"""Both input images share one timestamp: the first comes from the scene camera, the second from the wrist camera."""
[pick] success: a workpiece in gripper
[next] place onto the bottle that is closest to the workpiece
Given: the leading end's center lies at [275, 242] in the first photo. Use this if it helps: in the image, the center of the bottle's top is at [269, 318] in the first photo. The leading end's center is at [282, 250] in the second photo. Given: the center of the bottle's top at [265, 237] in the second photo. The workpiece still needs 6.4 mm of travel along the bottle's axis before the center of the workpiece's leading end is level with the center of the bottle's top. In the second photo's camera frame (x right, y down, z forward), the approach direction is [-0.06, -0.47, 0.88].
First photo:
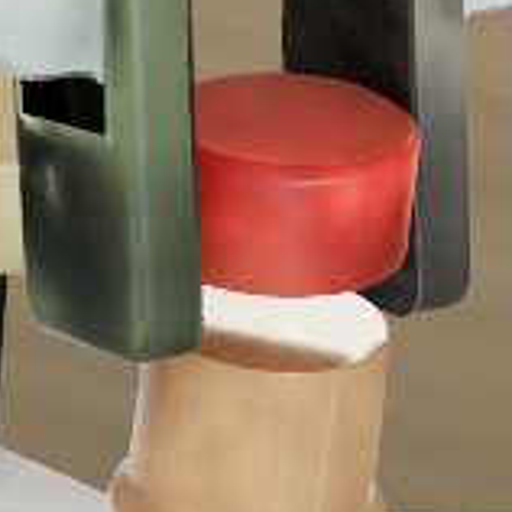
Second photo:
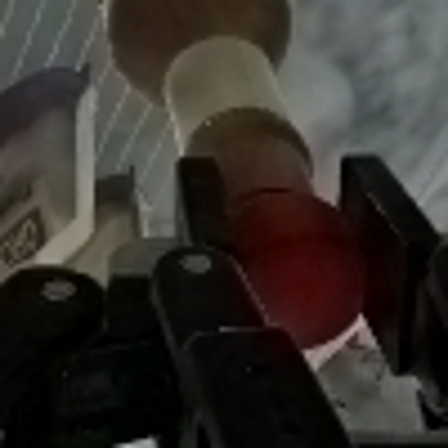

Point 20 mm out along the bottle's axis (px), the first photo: [290, 119]
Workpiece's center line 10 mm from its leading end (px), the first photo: [280, 142]
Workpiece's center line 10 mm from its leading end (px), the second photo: [291, 288]
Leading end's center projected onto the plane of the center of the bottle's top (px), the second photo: [274, 226]
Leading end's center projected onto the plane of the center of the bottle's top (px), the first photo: [268, 305]

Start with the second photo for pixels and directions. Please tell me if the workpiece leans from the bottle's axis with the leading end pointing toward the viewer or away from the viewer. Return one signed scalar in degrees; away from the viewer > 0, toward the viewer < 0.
+2

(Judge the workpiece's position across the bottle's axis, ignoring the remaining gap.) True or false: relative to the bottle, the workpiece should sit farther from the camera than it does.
True

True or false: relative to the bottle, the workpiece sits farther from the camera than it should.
False
